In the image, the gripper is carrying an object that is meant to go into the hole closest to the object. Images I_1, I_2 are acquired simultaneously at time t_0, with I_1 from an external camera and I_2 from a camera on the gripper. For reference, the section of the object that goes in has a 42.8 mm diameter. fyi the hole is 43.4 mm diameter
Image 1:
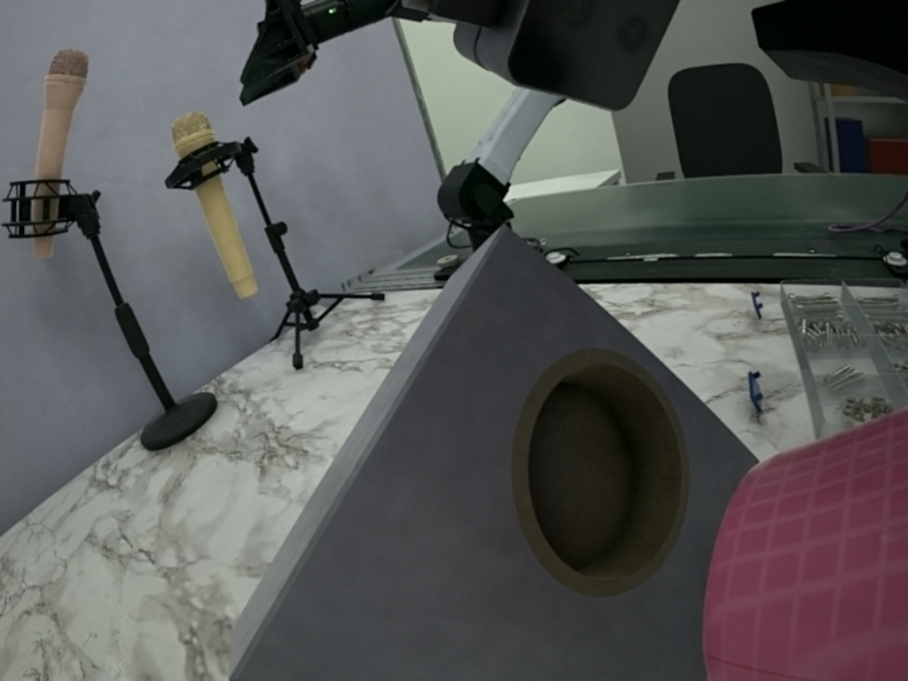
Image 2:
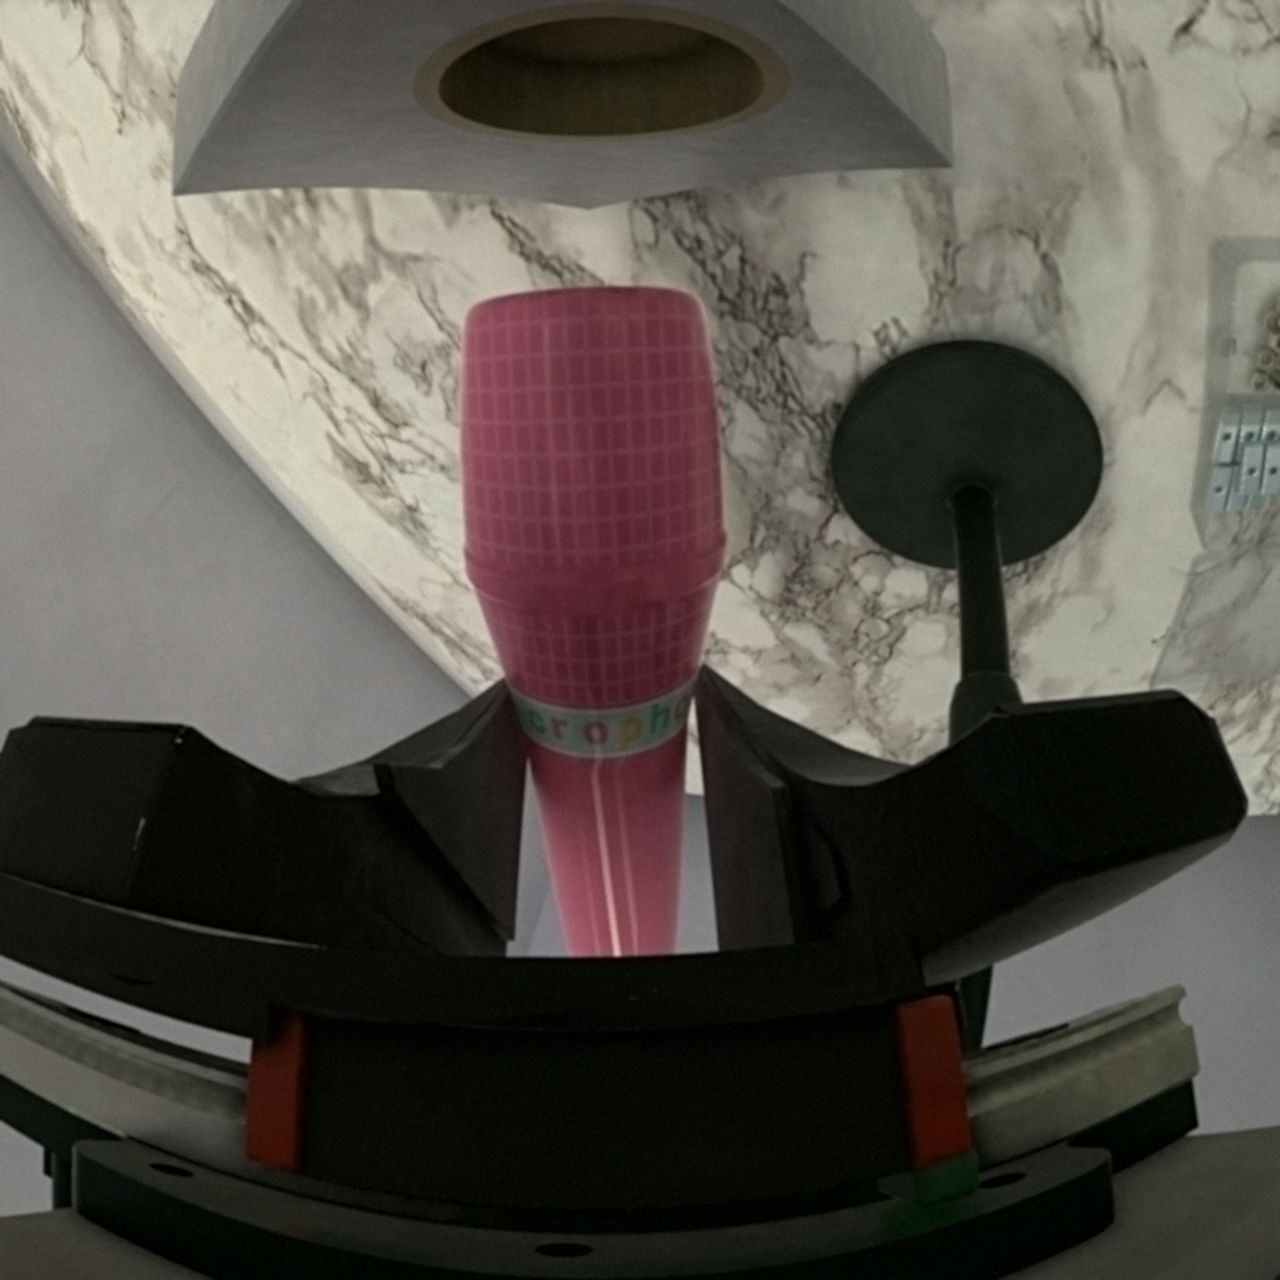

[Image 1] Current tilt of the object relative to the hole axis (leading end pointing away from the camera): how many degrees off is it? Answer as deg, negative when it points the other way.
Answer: -1
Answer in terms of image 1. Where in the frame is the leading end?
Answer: (759, 582)
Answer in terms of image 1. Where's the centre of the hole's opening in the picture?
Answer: (617, 470)
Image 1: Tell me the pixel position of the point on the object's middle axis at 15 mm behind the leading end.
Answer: (846, 581)
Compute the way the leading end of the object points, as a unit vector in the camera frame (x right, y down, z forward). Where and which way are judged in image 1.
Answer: [-0.45, 0.29, 0.85]
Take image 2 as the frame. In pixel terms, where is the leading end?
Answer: (583, 293)
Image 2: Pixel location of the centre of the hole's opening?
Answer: (601, 88)
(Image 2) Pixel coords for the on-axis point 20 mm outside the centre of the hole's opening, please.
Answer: (603, 218)
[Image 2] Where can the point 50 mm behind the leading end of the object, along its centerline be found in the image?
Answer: (596, 570)
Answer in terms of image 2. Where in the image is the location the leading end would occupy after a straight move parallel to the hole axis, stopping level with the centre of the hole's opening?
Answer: (580, 136)
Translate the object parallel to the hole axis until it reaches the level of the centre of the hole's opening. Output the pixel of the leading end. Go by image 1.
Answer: (630, 575)
